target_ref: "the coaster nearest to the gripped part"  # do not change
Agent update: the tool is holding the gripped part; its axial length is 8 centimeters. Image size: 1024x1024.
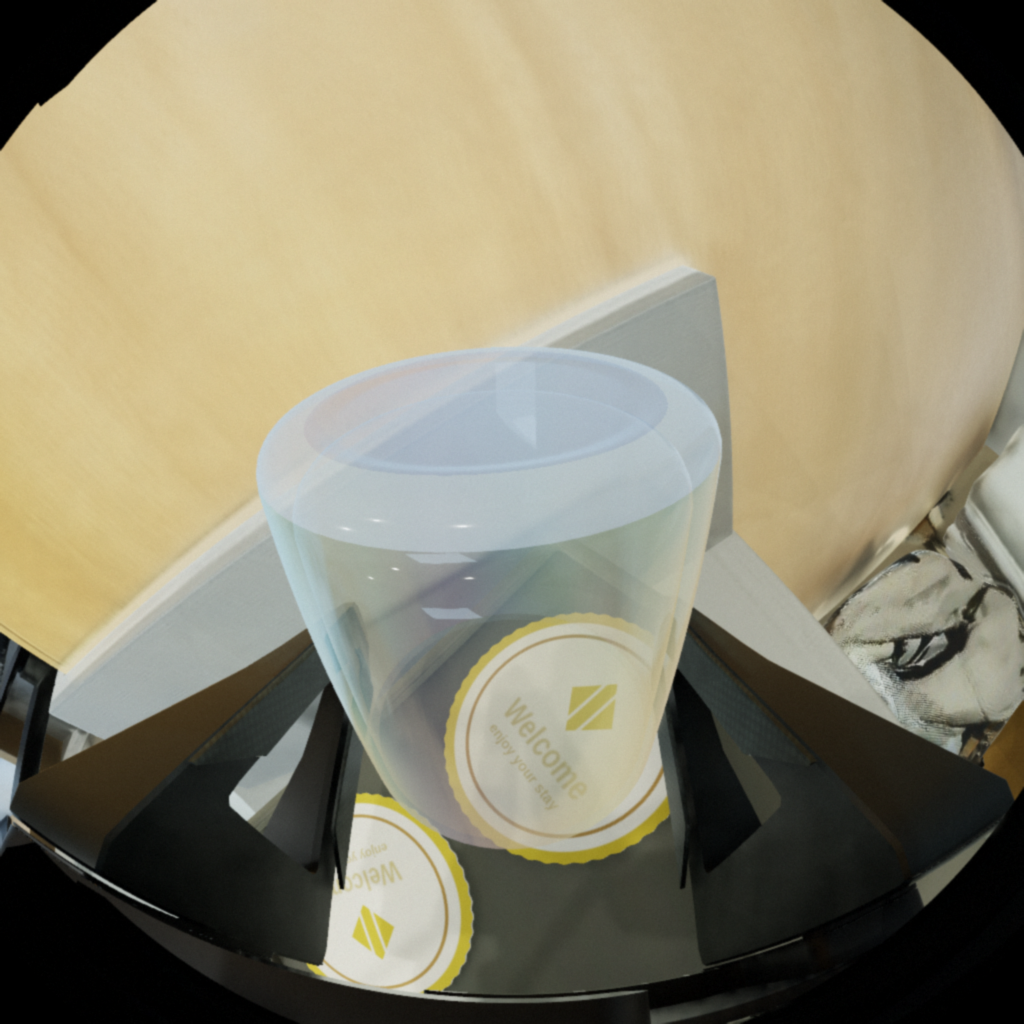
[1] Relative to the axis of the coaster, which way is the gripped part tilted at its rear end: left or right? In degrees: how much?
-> right, 18 degrees

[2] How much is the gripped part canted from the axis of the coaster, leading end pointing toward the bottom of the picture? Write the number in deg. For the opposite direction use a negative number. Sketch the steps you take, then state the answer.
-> Leading end at [510, 713]
50 mm back along its center line: [496, 558]
If it were straight, that would be at [395, 635]
The difference has a component of 75.2 px toward the top of the picture
At about 5.18 px/mm, that's 75.2 / 5.18 = 14.5 mm
Its rear end leans asin(14.5 / 50) = 17° that way, so its leading end points toward the bottom of the picture
So: +17
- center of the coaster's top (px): [563, 731]
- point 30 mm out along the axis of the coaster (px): [528, 707]
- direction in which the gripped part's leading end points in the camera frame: [0.04, 0.84, 0.54]
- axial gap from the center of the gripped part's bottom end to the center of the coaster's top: 26.1 mm
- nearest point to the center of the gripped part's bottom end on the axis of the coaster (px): [534, 711]
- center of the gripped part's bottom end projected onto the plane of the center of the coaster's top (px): [543, 733]
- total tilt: 25 degrees
